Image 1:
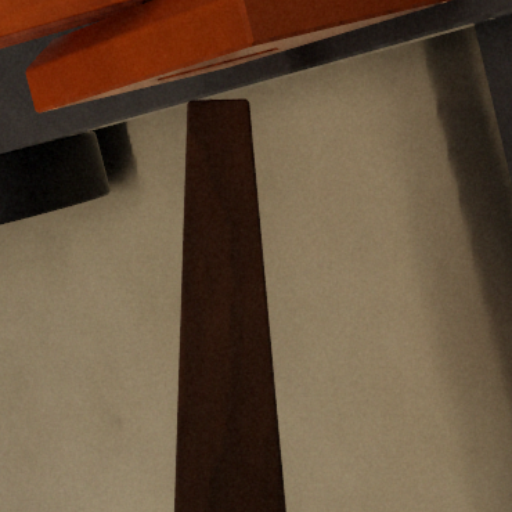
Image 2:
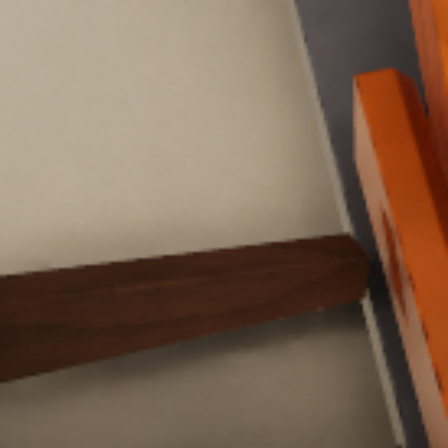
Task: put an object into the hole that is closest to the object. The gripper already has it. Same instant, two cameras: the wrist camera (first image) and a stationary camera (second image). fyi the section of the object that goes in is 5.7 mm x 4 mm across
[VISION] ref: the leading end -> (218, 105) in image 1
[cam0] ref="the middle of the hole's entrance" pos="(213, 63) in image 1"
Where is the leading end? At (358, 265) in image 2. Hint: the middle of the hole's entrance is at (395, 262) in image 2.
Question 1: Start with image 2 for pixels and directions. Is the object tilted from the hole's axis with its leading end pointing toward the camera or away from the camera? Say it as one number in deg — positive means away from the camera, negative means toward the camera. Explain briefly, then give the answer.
If it were straight, the object would be seen about 86° from end-on
It's seen about 65° from end-on
Its back end leans 86 - 65 = 21° toward the camera, so its leading end points away from the camera
Final answer: +21

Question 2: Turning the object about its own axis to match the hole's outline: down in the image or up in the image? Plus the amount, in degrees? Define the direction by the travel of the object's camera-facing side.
up, 7°

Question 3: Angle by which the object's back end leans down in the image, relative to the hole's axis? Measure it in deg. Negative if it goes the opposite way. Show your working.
Leading end at (358, 265)
30 mm back along its center line: (40, 322)
If it were straight, that would be at (36, 323)
The difference has a component of 0.5 px up in the image
At about 11.69 px/mm, that's 0.5 / 11.69 = 0.0 mm
Its back end leans asin(0.0 / 30) = 0° that way
Final answer: 0

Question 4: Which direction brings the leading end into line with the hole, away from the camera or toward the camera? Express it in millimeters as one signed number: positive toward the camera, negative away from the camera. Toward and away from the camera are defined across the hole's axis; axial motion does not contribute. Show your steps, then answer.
Image 2: leading end at (358, 265), hole at (395, 262)
Image 1: leading end at (218, 105), hole at (213, 63)
Let g be the gap along the axis, d the offset away from image 2's camera, and s the offset downward in image 2
s ≈ -0.3 mm
In image 2 it looks 3.2 mm out along the axis: 1.0 g + 0.08 d = 3.2
In image 1 it looks -0.5 mm across the axis (right is positive): 0.62 d + 0.78 s = -0.5
Solving: g = 3.2 mm, d = -0.4 mm
Final answer: -0.4
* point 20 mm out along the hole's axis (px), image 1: (280, 307)
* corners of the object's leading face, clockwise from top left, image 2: (350, 229), (371, 256), (366, 301), (345, 274)
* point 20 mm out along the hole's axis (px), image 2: (177, 301)
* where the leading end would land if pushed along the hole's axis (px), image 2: (394, 259)
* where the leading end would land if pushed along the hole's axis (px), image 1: (207, 65)
